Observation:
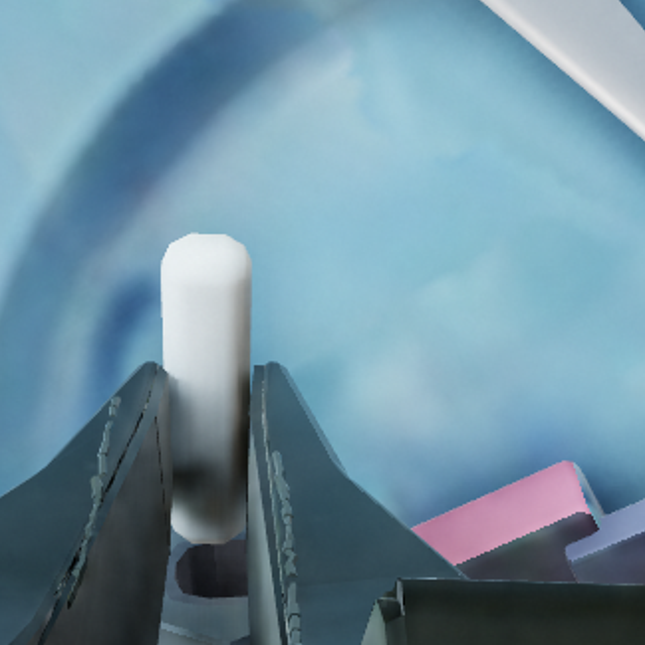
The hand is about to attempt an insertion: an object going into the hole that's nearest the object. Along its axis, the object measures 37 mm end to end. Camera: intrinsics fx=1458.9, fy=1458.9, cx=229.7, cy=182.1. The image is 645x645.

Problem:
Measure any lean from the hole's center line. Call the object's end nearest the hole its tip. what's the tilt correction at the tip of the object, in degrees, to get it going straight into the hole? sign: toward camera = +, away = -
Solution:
+15°
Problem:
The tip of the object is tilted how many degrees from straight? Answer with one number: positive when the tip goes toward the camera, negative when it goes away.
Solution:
-15°
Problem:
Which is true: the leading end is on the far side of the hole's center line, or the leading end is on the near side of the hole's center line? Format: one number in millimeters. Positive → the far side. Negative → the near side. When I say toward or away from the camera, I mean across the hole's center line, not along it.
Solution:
3.4
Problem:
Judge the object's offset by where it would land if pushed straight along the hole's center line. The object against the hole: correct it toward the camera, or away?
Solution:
toward the camera
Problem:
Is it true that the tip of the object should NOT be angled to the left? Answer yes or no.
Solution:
yes
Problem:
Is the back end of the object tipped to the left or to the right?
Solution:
right
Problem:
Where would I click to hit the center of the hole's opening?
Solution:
[233, 567]
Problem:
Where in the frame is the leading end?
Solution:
[209, 530]
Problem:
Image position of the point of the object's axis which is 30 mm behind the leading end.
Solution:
[207, 304]
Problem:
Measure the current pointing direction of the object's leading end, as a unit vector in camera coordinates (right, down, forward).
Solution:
[0.00, 0.85, 0.53]
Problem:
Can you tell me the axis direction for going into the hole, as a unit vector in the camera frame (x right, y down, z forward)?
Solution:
[0.09, 0.95, 0.30]
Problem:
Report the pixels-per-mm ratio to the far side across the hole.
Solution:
5.2
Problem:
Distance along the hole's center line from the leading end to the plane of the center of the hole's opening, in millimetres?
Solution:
2.7 mm
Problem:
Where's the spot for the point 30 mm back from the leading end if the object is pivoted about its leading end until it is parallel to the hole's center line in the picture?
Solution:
[182, 268]
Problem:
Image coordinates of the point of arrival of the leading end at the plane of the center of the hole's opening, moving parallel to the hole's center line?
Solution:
[211, 552]
